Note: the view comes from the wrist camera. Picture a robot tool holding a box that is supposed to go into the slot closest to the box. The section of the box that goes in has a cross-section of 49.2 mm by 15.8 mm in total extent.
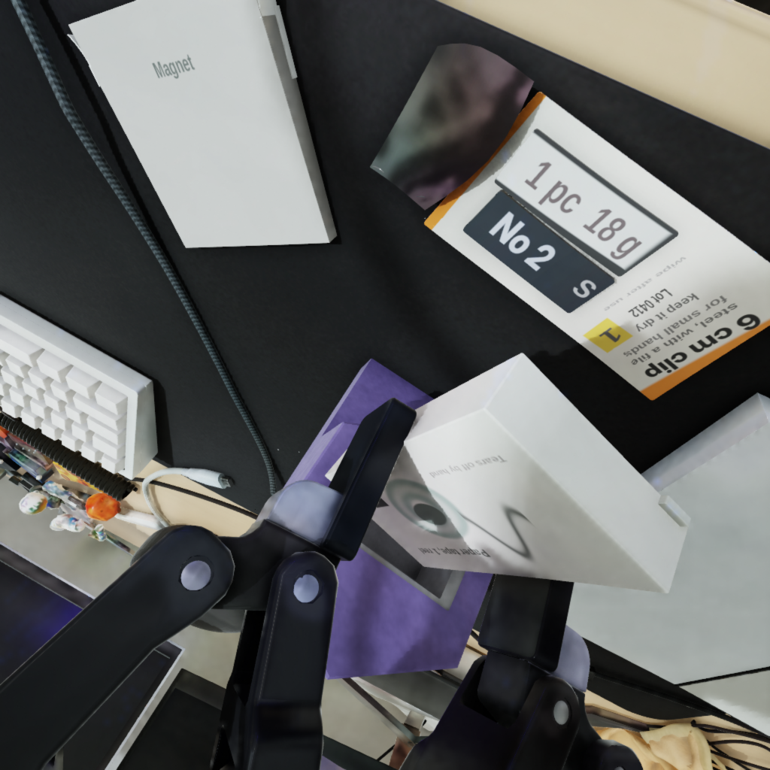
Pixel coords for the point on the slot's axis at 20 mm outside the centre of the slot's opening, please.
(425, 540)

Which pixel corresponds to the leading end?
(387, 504)

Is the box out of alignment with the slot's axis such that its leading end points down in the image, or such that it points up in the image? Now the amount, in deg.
1 degree up

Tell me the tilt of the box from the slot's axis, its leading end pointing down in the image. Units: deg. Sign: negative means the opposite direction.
-1

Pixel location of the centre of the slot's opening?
(399, 540)

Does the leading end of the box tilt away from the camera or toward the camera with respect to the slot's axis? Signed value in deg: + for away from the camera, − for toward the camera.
1

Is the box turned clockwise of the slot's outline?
Yes.

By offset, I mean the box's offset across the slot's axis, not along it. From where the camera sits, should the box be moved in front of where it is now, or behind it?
behind

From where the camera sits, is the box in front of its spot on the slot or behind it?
in front

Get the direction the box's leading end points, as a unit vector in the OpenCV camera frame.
[-0.41, 0.30, 0.86]

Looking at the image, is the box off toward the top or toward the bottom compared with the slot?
It's off toward the top of the image.

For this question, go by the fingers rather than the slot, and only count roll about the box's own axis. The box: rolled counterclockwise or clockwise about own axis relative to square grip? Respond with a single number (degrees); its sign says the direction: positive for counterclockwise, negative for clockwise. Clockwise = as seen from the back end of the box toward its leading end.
-12

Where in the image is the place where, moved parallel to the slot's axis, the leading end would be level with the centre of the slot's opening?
(378, 506)

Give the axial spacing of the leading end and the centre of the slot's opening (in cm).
0.80
